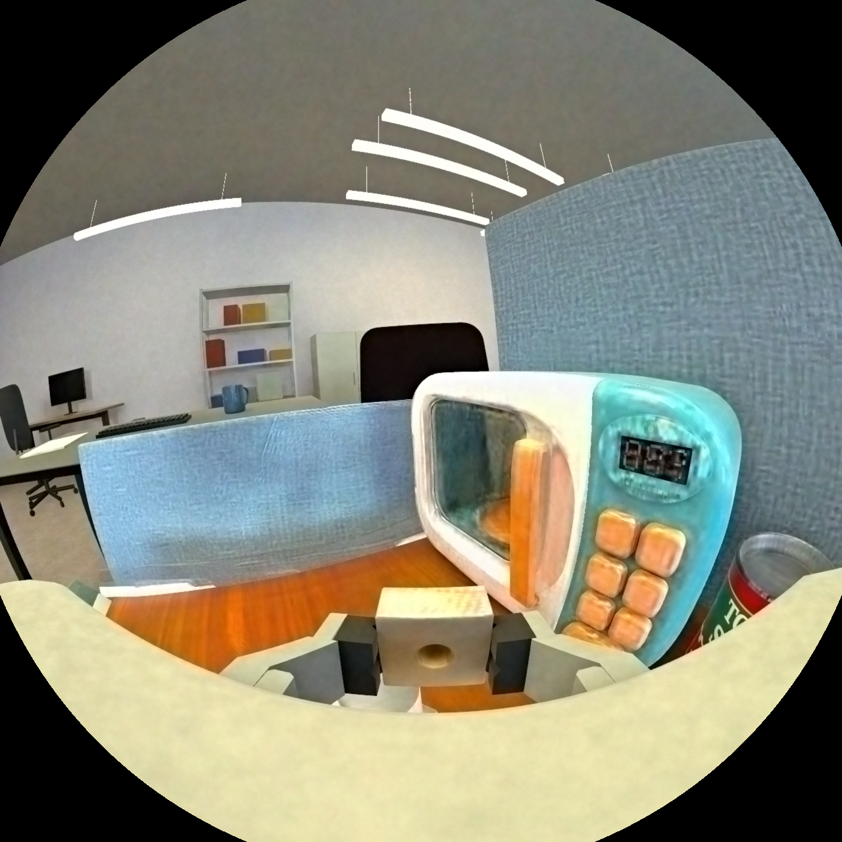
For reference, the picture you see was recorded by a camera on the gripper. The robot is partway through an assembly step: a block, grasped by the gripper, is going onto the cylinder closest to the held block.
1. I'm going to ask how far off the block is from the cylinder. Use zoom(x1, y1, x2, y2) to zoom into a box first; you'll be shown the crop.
zoom(290, 440, 630, 780)
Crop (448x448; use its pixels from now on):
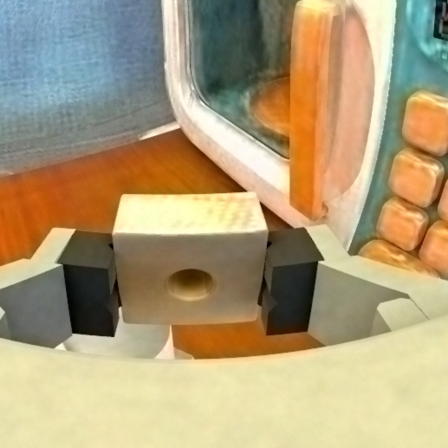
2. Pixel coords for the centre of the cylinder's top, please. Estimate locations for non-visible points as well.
[114, 326]
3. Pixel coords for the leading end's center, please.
[189, 303]
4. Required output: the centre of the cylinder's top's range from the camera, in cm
12.0 cm
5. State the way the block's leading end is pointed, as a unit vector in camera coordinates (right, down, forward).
[0.02, 1.00, 0.06]
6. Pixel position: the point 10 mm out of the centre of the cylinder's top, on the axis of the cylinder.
[109, 308]
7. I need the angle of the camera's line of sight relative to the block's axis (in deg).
41
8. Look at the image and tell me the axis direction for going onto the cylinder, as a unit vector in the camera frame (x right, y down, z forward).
[0.05, 0.98, 0.20]
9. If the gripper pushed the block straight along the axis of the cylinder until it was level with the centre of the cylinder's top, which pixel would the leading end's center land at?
[190, 329]
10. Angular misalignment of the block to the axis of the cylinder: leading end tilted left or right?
Left
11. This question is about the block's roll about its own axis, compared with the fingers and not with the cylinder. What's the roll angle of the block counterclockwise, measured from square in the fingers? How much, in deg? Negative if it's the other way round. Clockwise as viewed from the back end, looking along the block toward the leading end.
+1
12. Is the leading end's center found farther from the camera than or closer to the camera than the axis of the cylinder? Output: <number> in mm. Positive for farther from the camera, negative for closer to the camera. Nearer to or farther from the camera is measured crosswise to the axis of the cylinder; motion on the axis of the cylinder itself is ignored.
-4
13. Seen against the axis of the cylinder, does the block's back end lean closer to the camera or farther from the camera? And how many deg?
8° farther
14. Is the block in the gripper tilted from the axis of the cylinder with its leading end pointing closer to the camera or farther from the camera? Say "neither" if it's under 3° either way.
Closer
